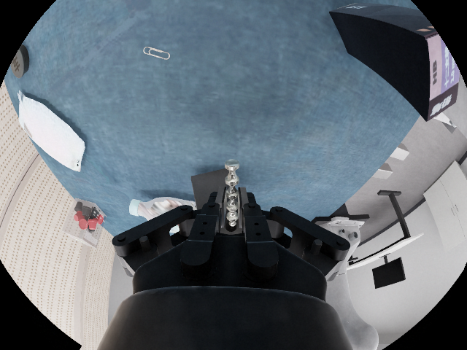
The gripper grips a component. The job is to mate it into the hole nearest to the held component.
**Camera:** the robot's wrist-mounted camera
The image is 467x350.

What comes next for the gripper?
Swing the component's tail end 15.5 degrees to the near side, pivoting on its leading end. Shift the component 2 mm left and 2 mm to the near side. Then guide it straight in.
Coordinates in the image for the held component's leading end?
(232, 224)
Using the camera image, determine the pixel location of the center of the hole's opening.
(231, 226)
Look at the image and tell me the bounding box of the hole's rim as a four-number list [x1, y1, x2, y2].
[225, 221, 236, 231]
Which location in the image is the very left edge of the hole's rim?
(225, 226)
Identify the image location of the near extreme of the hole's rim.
(231, 231)
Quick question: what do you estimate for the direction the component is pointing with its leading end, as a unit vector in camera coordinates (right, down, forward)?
[0.00, 0.82, 0.57]
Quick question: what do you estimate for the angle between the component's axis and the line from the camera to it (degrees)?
38.8 degrees
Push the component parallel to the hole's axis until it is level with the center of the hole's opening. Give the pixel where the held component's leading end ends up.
(232, 225)
